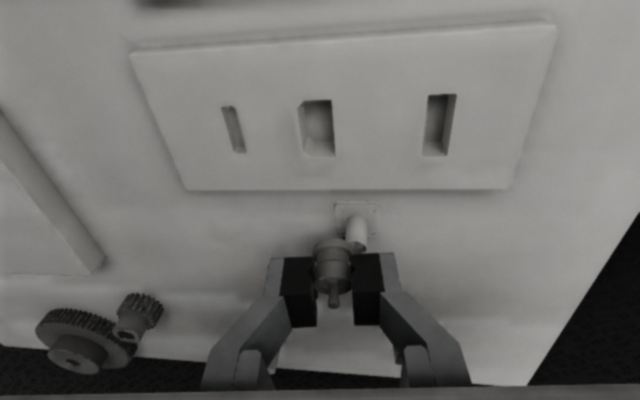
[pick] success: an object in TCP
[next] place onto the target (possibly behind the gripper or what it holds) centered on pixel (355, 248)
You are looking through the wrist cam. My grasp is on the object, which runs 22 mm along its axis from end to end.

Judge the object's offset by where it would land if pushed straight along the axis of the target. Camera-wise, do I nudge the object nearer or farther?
farther
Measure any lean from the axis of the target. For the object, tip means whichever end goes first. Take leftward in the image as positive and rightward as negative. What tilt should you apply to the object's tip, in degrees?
-7°
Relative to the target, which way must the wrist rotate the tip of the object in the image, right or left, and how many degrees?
Right, 7 degrees
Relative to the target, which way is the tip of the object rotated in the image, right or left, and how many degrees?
Left, 7 degrees
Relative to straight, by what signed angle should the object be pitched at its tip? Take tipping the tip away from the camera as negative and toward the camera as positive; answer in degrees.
-8°
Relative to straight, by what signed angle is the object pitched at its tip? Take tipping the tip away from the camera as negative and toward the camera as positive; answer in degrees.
+8°
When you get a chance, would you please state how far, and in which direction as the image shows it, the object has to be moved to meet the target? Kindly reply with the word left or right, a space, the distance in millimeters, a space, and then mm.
right 8.5 mm
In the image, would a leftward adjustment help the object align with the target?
No
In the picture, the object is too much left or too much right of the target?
Too much left
